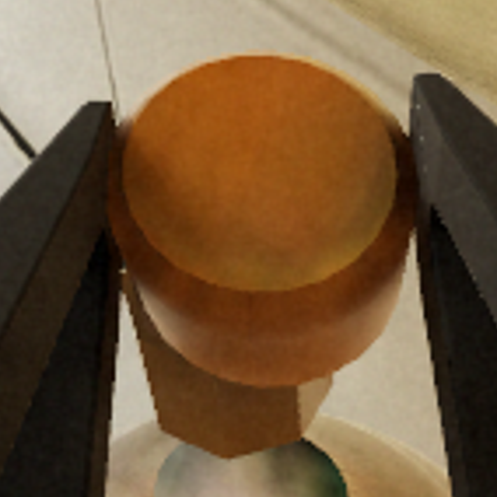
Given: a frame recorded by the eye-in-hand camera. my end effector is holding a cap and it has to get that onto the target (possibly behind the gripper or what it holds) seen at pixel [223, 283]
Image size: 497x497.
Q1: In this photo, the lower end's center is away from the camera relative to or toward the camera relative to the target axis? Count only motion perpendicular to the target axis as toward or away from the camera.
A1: toward
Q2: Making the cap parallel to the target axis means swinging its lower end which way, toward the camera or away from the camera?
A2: toward
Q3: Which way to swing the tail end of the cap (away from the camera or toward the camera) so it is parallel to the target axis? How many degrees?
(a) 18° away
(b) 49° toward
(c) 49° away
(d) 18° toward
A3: a
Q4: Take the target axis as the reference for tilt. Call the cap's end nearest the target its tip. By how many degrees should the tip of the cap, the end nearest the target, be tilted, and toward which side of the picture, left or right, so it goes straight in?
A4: 2° to the right
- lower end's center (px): (269, 264)
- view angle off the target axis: 38°
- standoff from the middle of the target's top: 7.0 mm
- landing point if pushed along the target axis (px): (272, 296)
